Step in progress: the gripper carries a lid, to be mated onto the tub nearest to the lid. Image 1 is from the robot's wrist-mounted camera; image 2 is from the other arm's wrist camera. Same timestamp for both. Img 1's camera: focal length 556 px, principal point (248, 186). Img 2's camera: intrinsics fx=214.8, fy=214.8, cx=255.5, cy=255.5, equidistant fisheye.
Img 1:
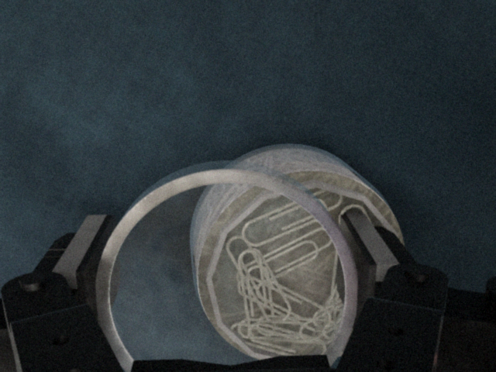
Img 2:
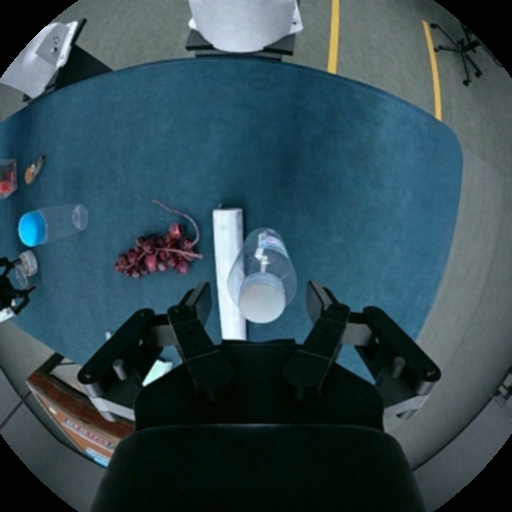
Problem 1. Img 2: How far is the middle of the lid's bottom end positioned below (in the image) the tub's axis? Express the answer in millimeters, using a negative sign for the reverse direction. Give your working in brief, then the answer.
Leading end at (24, 275), tub at (23, 265)
Gap along the axis ≈ 6.2 mm
Pushed straight on, it lands at (26, 274)
Its miss has a component of 9.2 px toward the bottom of the picture
Scale that way ≈ 0.41 px/mm
Offset = 9.2 / 0.41 = 22.4 mm
Answer: 22.4
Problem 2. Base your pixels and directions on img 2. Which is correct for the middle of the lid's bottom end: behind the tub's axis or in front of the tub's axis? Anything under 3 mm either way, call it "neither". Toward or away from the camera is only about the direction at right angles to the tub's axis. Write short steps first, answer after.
Img 2: leading end at (24, 275), tub at (23, 265)
Img 1: leading end at (227, 279), tub at (307, 279)
Let g be the gap along the axis, d the offset away from img 2's camera, and s the offset downward in img 2
s ≈ 22.6 mm
In img 2 it looks 4.7 mm out along the axis: 0.9 g + 0.43 d - 0.01 s = 4.7
In img 1 it looks -9.2 mm out along the axis: 0.5 g - 0.64 d - 0.58 s = -9.2
Solving: g = 6.1 mm, d = -1.3 mm
Answer: neither
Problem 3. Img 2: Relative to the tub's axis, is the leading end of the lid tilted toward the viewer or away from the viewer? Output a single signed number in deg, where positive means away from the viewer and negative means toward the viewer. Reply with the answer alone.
-2
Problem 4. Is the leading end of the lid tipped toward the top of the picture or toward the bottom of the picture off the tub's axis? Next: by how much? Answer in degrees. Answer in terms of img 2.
6° up
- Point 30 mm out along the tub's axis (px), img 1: (339, 340)
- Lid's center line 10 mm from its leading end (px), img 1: (228, 295)
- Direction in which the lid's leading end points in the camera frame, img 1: [-0.05, -0.22, 0.97]
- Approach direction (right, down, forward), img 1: [-0.13, -0.29, 0.95]
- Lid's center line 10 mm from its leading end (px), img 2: (21, 277)
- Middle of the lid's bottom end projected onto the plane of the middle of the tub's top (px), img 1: (225, 268)
